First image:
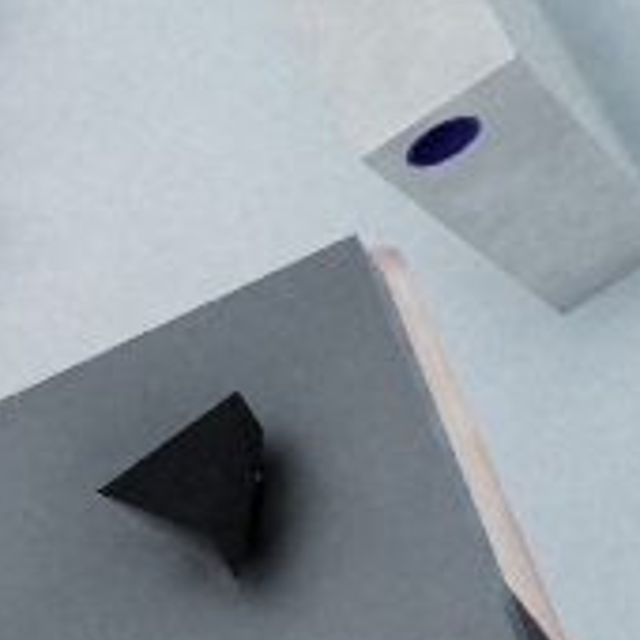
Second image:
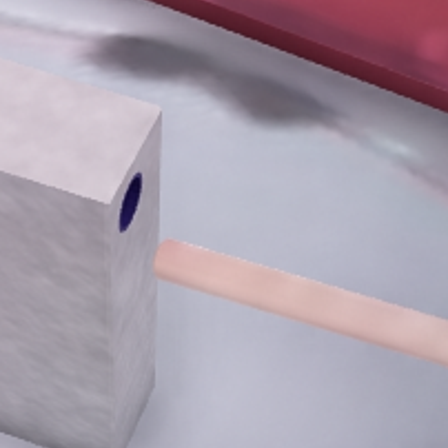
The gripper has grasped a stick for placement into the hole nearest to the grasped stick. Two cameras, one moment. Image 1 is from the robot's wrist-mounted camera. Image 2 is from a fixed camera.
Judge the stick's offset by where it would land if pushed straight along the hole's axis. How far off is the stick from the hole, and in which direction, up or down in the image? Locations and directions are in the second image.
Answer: 4.4 mm down

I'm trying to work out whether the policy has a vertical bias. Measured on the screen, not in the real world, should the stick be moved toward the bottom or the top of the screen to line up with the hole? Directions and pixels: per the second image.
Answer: Top

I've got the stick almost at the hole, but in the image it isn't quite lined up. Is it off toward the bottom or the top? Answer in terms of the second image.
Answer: bottom

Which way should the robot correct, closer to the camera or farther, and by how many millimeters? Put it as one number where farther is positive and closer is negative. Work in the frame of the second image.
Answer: +8.3 mm

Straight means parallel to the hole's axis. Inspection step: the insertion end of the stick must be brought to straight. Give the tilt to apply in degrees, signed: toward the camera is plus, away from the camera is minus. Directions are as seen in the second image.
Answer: 8°

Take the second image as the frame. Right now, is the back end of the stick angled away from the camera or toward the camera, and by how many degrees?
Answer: Toward the camera, 8 degrees

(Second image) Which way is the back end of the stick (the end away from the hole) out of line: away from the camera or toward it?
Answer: Toward it
